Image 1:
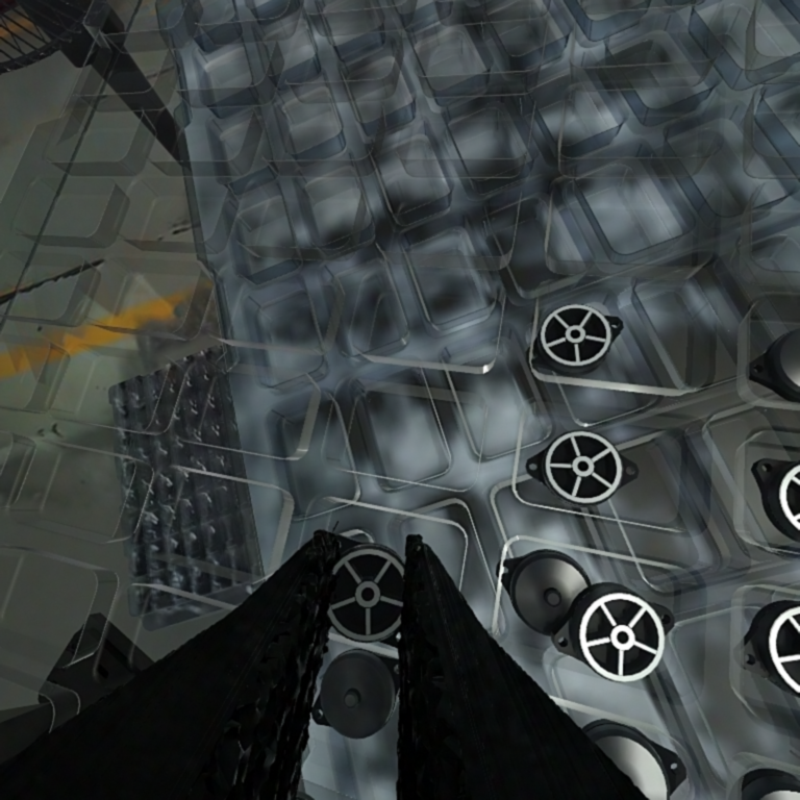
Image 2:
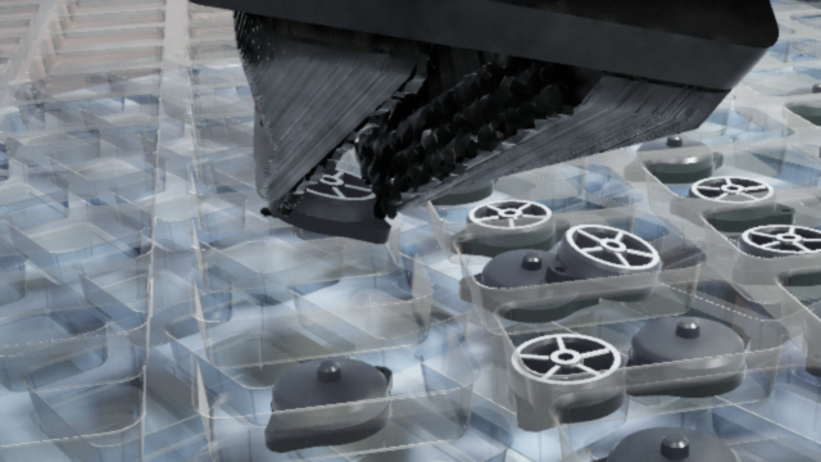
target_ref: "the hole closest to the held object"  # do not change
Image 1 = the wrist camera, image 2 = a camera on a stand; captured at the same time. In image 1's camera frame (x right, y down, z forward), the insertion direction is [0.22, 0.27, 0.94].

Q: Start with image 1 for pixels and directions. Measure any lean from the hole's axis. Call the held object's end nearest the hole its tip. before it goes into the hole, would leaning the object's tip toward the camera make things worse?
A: no

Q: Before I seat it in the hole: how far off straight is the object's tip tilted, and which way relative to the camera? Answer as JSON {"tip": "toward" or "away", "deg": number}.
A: {"tip": "away", "deg": 14.1}

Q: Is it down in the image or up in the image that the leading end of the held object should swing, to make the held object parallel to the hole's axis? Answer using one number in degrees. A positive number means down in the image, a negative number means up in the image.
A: 8.0

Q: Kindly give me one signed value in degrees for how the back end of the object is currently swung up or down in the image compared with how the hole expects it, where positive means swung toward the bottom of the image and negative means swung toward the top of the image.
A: +8.0°

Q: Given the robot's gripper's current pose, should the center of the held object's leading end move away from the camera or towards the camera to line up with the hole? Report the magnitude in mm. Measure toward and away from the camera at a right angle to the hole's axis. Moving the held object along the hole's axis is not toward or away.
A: away, 0.1 mm
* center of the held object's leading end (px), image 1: (368,588)
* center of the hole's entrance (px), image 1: (378,560)
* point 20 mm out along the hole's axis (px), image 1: (352,566)
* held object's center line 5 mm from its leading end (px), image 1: (367,592)
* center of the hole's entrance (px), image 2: (310,278)
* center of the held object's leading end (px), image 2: (321,215)
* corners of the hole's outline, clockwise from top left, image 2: (192,263), (412,240), (439,295), (193,322)
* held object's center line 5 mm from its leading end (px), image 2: (327,188)
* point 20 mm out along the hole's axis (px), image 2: (302,173)
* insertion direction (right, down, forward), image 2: [0.04, 0.93, 0.36]
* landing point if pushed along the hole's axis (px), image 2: (326,286)
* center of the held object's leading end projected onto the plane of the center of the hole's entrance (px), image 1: (384,581)

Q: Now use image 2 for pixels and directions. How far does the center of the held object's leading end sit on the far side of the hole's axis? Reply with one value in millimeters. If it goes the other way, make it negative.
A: -4.2
